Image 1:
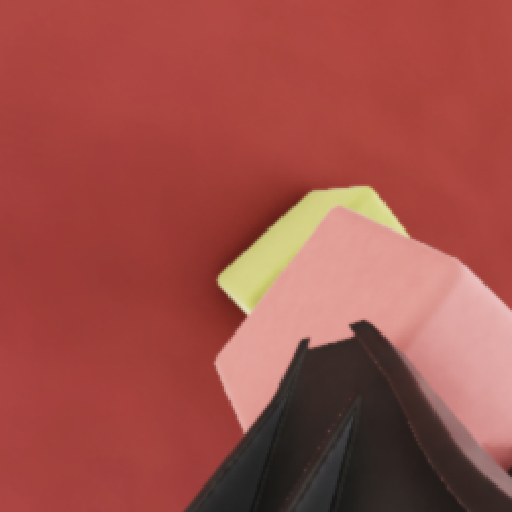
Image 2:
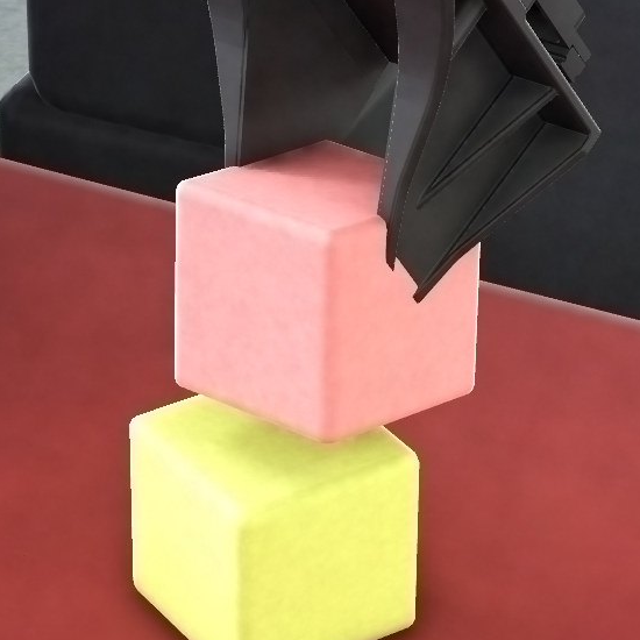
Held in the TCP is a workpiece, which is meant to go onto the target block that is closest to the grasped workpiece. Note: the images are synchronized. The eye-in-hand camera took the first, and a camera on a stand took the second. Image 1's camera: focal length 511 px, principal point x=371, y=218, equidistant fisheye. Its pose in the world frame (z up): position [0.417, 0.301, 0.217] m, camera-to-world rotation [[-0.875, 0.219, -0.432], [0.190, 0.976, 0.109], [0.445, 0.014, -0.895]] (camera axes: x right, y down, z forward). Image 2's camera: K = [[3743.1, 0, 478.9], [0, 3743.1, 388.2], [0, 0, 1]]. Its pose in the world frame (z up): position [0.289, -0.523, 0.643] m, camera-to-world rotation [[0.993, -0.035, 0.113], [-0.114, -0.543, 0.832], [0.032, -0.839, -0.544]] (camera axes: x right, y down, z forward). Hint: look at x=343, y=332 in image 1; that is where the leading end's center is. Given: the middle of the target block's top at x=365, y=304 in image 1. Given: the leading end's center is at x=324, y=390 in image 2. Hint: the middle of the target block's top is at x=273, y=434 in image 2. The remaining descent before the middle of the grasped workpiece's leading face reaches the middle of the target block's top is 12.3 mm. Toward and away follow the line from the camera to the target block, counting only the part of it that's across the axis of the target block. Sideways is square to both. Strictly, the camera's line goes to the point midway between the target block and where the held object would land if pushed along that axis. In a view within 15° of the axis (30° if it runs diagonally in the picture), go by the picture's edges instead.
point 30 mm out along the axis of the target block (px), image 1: x=409, y=321
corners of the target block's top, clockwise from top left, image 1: x=247, y=302, x=372, y=184, x=462, y=304, x=359, y=417
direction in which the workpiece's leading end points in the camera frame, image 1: [-0.45, -0.21, 0.87]
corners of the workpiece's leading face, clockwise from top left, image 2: x=173, y=386, x=321, y=336, x=475, y=394, x=328, y=449
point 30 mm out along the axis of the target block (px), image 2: x=273, y=344
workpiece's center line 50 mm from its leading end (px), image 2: x=328, y=221
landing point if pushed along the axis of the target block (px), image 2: x=323, y=427
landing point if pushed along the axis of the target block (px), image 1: x=329, y=324
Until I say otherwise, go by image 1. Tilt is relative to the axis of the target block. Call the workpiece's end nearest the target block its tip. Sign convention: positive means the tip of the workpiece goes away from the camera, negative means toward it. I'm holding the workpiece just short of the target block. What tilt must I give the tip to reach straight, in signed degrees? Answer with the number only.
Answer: 5.8
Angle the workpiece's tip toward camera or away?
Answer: away
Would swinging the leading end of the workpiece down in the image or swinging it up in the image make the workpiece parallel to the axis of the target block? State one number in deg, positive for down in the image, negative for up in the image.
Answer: +9.7
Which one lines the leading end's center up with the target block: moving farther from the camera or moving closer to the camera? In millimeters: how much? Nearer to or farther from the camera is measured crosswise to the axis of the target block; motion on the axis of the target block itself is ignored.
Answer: farther, 10 mm
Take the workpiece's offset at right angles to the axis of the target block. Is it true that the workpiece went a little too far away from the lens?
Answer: No
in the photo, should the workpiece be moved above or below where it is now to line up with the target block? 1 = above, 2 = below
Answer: 1
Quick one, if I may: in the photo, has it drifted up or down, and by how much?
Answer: Down, 11 mm
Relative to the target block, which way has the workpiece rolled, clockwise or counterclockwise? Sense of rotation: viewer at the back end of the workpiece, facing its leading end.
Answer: counterclockwise
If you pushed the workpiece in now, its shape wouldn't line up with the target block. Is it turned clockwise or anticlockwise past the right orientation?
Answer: It's turned anticlockwise past it.
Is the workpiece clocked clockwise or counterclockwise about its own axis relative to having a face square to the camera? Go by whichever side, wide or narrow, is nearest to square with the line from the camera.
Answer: counterclockwise
